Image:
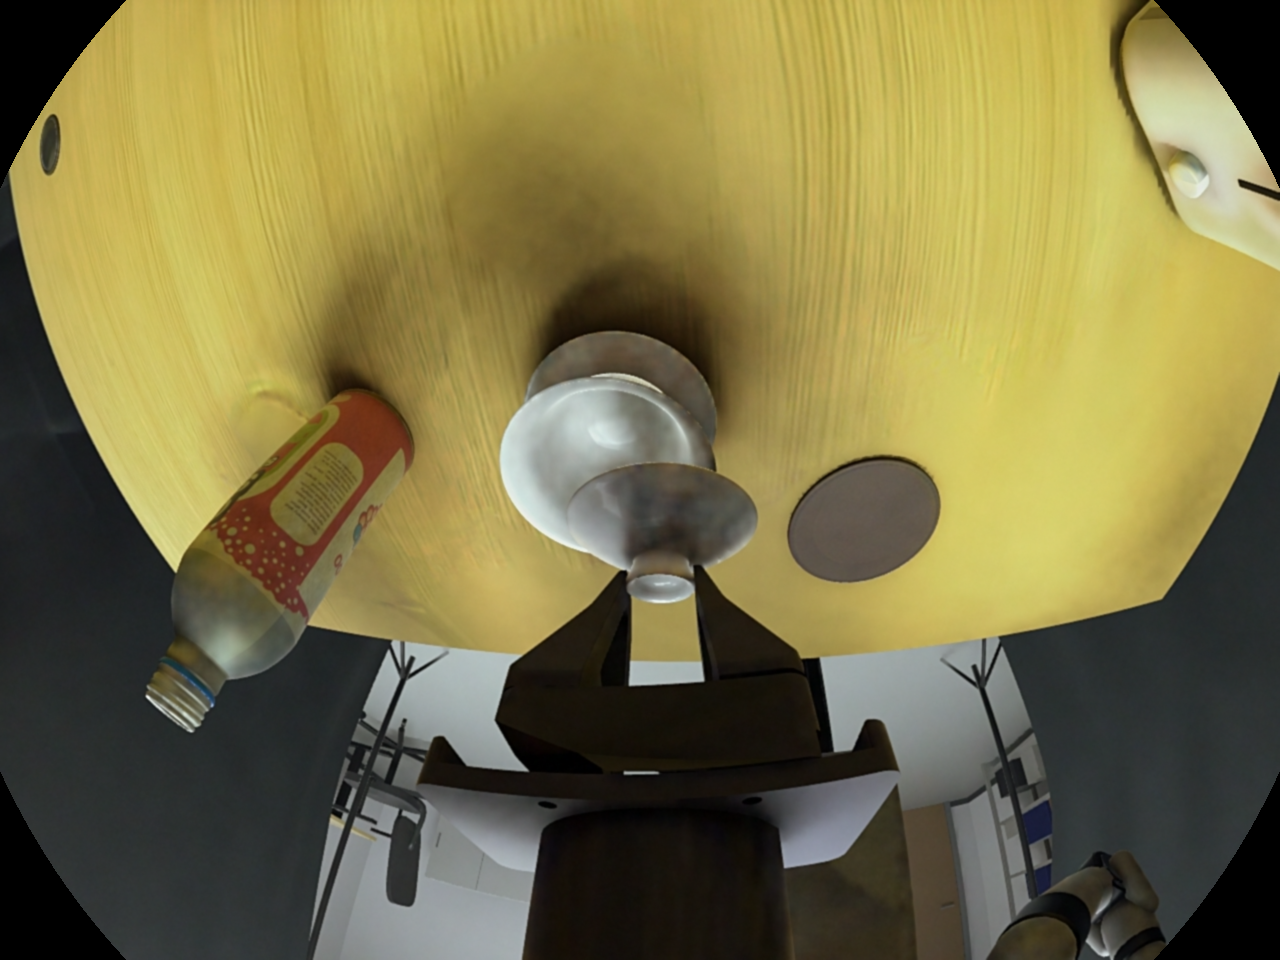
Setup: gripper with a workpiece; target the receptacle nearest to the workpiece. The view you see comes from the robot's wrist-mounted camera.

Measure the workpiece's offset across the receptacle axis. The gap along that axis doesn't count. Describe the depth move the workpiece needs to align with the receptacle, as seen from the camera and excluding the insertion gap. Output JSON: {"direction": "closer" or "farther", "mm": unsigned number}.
{"direction": "closer", "mm": 9}

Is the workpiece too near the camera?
No

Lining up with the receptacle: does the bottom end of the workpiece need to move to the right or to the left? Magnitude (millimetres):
24 mm left

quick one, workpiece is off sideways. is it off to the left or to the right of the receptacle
to the right

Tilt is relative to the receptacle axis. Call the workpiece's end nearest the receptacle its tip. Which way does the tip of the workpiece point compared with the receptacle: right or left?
Left

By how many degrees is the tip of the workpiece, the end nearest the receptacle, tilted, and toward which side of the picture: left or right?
3.9° to the left

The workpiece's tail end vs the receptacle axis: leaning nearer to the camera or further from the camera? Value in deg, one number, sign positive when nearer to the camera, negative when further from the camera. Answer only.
-14.4

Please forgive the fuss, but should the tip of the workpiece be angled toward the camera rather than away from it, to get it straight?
No
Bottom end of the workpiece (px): (661, 522)
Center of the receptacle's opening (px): (606, 478)
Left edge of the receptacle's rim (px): (506, 463)
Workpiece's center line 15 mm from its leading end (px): (661, 556)
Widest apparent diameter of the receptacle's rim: 204 px
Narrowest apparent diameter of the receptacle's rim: 163 px
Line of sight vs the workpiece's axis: 56.6°
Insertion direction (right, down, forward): [0.08, -0.60, 0.80]
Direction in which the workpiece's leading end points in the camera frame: [0.04, -0.78, 0.62]
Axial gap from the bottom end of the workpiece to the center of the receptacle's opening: 11 mm
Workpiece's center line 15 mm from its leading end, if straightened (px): (659, 550)
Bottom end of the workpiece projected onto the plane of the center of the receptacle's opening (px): (663, 504)
